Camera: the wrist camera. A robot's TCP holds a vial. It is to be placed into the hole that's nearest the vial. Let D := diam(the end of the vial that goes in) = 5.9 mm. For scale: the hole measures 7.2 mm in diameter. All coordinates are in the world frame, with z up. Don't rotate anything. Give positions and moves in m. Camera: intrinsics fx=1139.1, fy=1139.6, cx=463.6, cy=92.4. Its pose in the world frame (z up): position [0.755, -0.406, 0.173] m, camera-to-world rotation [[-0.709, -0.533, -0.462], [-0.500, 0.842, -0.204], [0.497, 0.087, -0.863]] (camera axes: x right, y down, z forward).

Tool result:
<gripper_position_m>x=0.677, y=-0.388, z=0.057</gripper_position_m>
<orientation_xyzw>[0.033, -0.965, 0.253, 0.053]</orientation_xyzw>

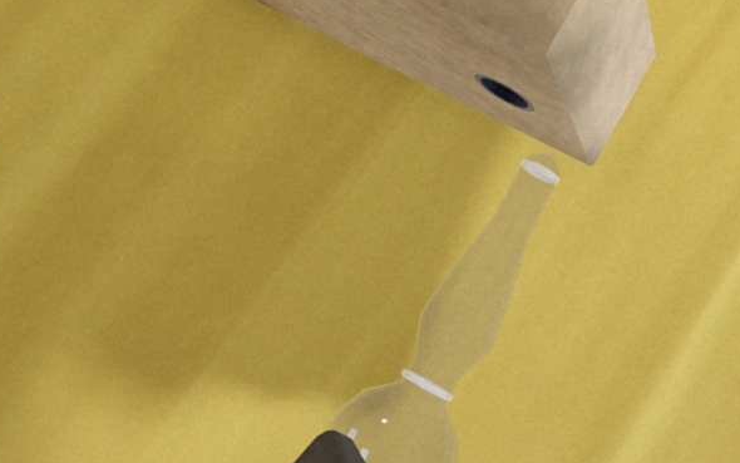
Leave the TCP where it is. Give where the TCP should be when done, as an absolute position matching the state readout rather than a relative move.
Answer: x=0.677, y=-0.388, z=0.057

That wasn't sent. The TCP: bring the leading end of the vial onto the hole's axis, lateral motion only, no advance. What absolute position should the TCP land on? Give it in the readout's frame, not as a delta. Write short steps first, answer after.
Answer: Now at x=0.677, y=-0.388, z=0.057
Move by x=0.006, y=0.000, z=-0.008
x: 0.677 + 0.006 = 0.683
y: -0.388 + 0.000 = -0.388
z: 0.057 - 0.008 = 0.049
Answer: x=0.683, y=-0.388, z=0.049
